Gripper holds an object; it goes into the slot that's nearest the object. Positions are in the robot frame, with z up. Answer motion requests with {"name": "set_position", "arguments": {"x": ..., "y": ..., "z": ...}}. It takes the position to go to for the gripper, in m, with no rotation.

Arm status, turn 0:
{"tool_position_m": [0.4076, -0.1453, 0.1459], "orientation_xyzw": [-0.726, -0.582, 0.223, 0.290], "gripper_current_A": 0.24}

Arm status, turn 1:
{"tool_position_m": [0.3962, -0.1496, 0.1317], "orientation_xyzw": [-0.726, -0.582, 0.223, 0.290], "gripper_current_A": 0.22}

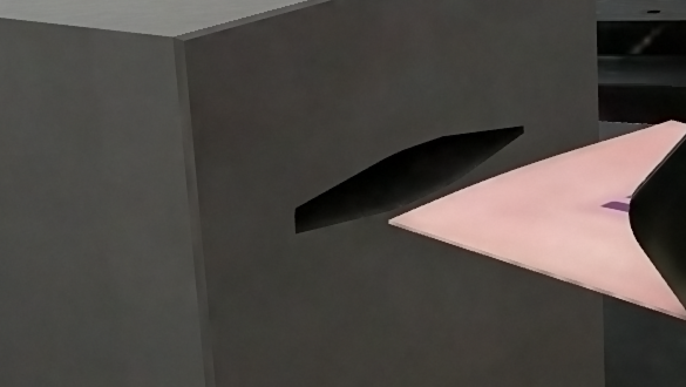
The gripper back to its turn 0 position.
{"name": "set_position", "arguments": {"x": 0.4076, "y": -0.1453, "z": 0.1459}}
